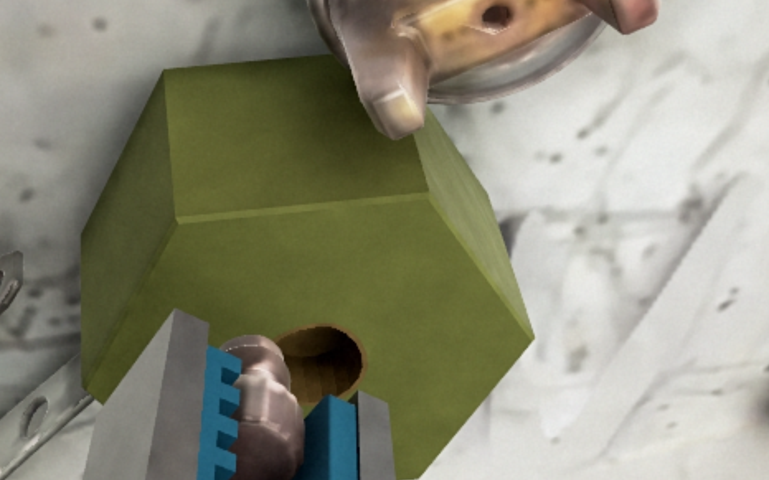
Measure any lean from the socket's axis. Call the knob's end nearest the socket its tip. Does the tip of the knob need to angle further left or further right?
Further left
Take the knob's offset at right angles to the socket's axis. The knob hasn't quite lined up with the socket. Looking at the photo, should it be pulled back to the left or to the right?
It should be pulled back to the right.
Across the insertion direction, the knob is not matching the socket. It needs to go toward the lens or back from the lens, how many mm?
Back from the lens, 20.8 mm.
